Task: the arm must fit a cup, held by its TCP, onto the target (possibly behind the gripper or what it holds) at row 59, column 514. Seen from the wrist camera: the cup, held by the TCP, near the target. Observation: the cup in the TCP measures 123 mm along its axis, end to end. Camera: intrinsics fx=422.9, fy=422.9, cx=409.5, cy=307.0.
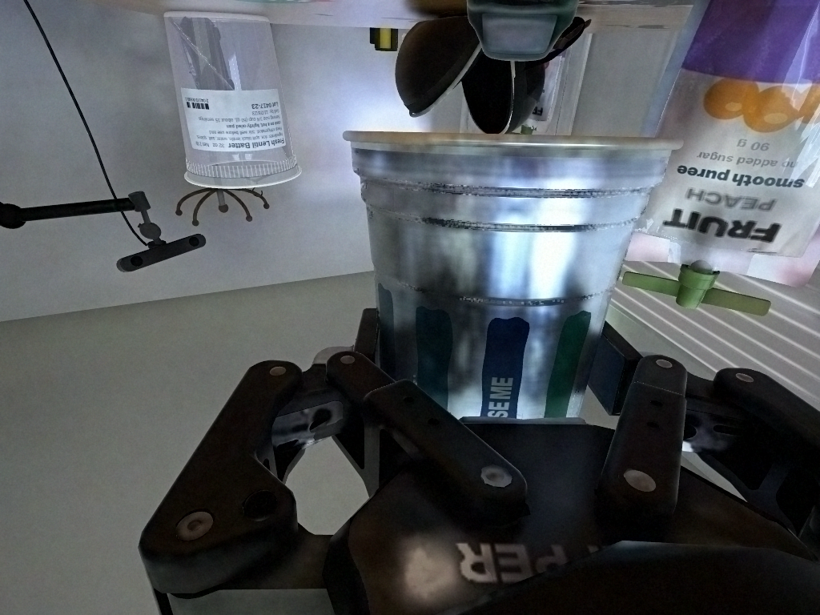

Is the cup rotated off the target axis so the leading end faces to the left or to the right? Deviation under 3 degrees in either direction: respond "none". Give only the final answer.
none
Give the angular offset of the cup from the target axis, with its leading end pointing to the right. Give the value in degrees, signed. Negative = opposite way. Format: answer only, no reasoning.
-2
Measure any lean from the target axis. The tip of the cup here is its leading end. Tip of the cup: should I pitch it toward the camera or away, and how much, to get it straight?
Toward, 9°
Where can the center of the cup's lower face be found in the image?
[501, 133]
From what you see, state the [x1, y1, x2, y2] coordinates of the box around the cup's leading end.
[343, 129, 684, 138]
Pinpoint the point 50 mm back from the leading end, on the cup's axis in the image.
[486, 288]
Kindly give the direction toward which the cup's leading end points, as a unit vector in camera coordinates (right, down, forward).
[0.02, -0.92, -0.38]
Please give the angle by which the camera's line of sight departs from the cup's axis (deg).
90 degrees
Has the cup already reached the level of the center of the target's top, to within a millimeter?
no
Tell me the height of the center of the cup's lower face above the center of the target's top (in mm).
19.5 mm
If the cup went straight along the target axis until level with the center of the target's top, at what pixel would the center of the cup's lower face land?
[511, 59]
